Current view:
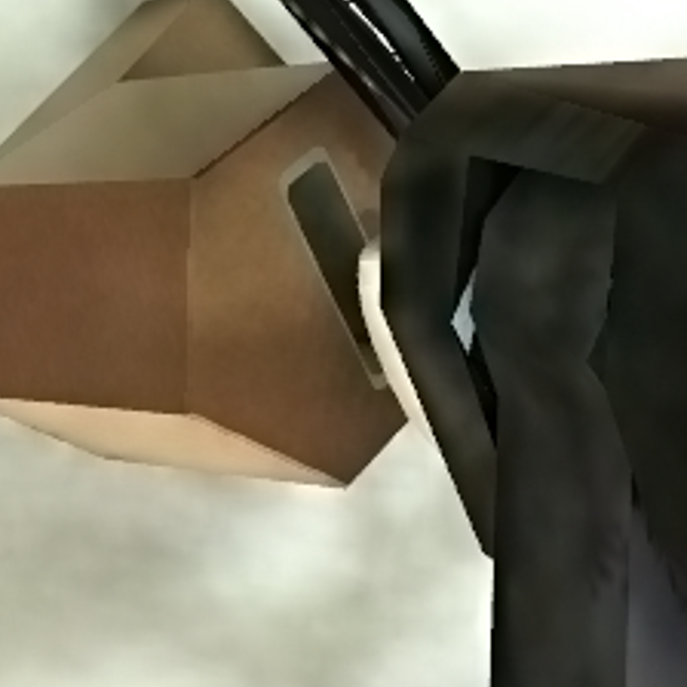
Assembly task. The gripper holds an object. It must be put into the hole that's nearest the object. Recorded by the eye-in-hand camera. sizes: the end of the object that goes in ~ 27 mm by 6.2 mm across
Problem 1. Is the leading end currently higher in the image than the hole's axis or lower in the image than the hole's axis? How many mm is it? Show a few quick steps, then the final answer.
Leading end at (388, 343), hole at (349, 268)
Gap along the axis ≈ 12.2 mm
Pushed straight in, it lands at (320, 340)
Its miss has a component of 73.3 px toward the bottom of the picture
Scale that way ≈ 8.65 px/mm
Offset = 73.3 / 8.65 = 8.5 mm
Answer: 8.5 mm lower
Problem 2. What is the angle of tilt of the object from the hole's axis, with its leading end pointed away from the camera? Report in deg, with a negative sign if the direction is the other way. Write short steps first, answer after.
Leading end at (388, 343)
10 mm back along its center line: (456, 336)
If it were straight, that would be at (447, 346)
The difference has a component of 8.9 px further from the camera
At about 6.47 px/mm, that's 8.9 / 6.47 = 1.4 mm
Its tail end leans asin(1.4 / 10) = 8° that way, so its leading end points nearer to the camera
Answer: -8
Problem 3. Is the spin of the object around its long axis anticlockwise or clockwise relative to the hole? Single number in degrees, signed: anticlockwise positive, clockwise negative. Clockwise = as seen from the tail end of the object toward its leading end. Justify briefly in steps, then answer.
Across its leading end, its midline runs from (357, 268) to (417, 417)
Matched to the hole, that would run from (354, 272) to (420, 413)
So it's rolled about 4° clockwise
Answer: -4
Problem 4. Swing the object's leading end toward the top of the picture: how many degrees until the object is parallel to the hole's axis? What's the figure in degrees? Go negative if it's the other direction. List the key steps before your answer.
Leading end at (388, 343)
10 mm back along its center line: (456, 336)
If it were straight, that would be at (447, 346)
The difference has a component of 9.8 px toward the top of the picture
At about 9.36 px/mm, that's 9.8 / 9.36 = 1.0 mm
Its tail end leans asin(1.0 / 10) = 6° that way, so its leading end points toward the bottom of the picture
Answer: 6
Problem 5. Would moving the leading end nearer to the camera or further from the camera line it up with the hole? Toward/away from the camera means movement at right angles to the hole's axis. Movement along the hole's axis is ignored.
Further
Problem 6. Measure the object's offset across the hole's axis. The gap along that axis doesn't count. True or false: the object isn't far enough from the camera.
True
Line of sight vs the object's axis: 49 degrees
